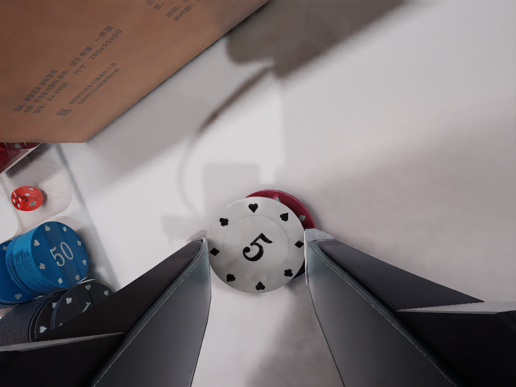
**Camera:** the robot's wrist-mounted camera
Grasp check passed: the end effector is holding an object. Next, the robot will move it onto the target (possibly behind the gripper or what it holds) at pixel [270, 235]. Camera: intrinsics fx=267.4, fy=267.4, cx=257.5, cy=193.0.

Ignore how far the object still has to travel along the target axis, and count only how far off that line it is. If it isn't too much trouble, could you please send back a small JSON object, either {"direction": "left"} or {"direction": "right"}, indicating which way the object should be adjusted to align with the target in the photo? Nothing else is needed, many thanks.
{"direction": "right"}

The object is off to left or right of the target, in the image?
Left

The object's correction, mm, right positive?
2.4 mm

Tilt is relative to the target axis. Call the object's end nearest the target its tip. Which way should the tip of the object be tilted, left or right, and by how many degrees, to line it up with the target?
Right, 23 degrees

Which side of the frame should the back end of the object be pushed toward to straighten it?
Left

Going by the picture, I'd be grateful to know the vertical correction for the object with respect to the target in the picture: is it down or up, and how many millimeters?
Up, 0.7 mm
